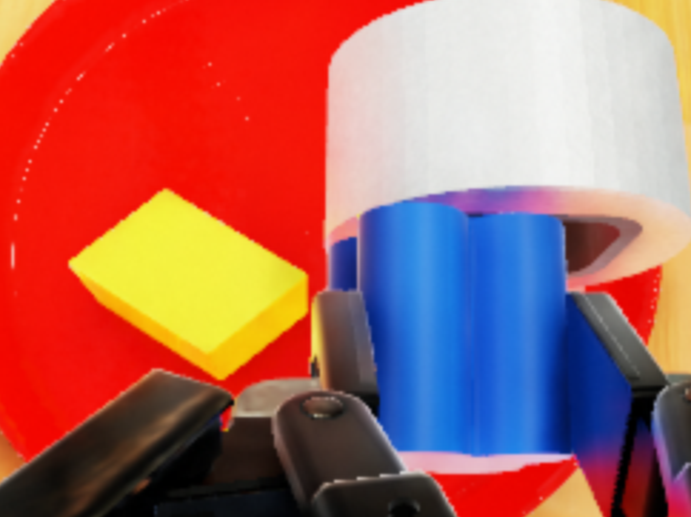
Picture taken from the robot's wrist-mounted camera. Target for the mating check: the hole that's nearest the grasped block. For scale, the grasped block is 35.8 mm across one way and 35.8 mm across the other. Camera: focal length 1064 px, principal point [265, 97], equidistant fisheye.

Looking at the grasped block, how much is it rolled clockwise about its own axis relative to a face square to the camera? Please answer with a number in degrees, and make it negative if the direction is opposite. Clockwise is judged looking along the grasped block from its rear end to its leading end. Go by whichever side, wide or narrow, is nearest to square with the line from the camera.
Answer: 22

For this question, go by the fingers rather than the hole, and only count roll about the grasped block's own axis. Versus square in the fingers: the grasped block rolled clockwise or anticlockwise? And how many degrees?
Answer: clockwise, 13 deg

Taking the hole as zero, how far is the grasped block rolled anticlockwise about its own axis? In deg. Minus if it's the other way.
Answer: -13

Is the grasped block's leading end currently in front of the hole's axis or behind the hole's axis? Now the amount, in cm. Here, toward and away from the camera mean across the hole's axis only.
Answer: in front, 2.54 cm

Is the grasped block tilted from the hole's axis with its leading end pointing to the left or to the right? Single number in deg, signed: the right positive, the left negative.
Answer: 0

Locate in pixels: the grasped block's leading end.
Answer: [443, 239]

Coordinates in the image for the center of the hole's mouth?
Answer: [510, 250]

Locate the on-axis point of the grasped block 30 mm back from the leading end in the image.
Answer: [444, 411]

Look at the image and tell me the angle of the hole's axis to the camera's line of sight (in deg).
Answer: 74 deg

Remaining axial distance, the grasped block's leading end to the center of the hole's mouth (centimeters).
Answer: 0.48 cm

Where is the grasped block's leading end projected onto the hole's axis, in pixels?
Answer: [510, 274]

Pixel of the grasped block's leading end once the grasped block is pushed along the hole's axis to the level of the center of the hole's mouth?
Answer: [442, 212]

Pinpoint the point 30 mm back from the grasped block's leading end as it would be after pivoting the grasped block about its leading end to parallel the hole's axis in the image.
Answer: [443, 411]

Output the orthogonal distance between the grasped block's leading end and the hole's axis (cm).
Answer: 2.83 cm
